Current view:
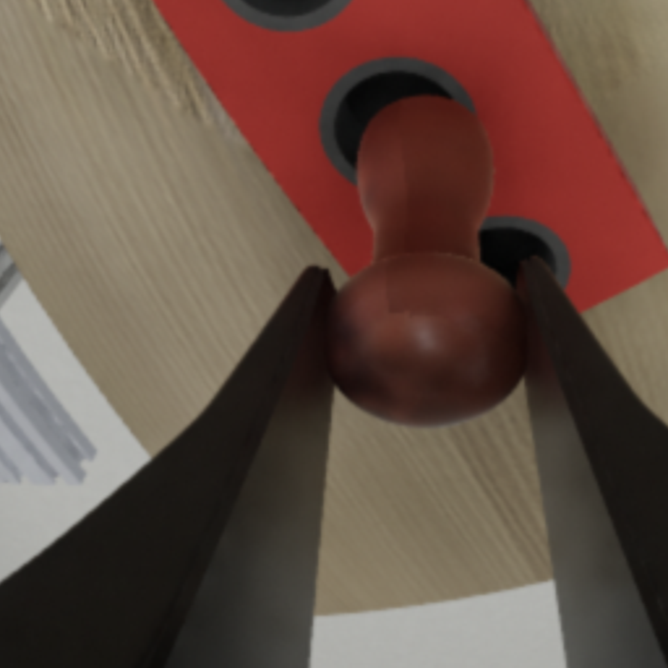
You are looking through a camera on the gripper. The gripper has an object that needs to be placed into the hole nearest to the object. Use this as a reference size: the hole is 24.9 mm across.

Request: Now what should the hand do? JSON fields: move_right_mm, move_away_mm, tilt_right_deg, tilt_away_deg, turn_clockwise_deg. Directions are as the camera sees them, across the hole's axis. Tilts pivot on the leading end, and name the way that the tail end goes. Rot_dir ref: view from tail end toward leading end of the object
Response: {"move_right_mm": -5.2, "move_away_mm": 0.5, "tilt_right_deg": 0, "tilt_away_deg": -6, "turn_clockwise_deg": 0}
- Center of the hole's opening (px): (398, 130)
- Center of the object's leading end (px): (425, 148)
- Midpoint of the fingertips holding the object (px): (416, 277)
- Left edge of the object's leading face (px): (361, 145)
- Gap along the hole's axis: 8 mm
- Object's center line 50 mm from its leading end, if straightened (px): (424, 323)
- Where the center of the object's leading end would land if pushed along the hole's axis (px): (425, 128)
